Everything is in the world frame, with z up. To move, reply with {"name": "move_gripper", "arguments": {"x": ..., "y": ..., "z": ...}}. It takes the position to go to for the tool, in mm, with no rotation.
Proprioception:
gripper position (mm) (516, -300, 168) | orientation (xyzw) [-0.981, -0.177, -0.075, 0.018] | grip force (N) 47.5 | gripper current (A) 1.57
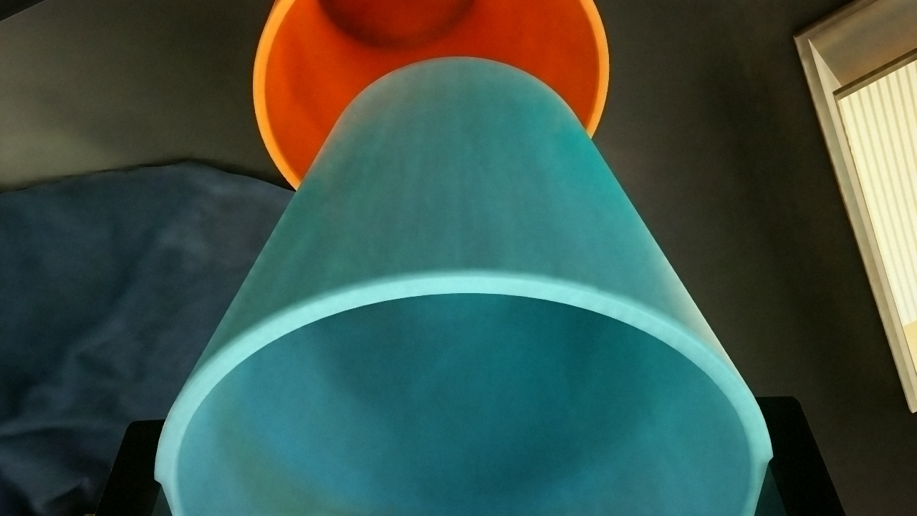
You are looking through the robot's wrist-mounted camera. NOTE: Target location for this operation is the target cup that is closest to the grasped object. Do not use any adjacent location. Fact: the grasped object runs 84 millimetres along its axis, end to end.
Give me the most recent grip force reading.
47.5 N
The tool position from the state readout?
(516, -300, 168)
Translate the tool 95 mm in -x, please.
{"name": "move_gripper", "arguments": {"x": 421, "y": -300, "z": 168}}
